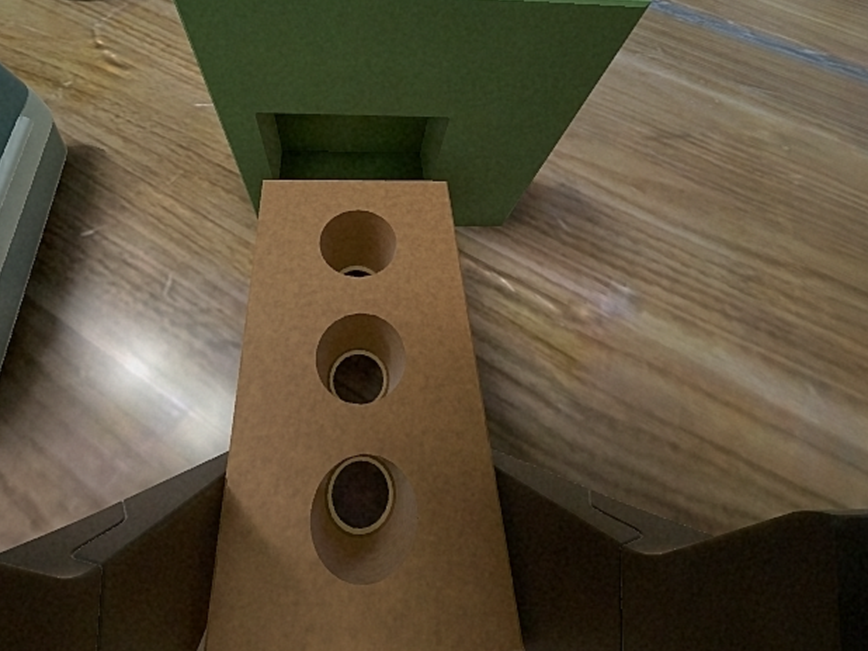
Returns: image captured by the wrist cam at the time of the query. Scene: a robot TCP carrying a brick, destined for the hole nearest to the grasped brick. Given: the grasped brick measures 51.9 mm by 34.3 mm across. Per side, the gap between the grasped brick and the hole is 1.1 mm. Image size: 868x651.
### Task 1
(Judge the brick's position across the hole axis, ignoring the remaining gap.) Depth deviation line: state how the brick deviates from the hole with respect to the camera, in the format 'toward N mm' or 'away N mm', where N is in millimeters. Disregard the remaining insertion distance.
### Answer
away 9 mm

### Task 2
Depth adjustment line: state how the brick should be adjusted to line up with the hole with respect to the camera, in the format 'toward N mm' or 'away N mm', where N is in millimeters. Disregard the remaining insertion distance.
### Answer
toward 9 mm

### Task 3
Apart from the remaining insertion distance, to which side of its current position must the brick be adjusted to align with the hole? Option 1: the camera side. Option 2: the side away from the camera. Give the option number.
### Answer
1
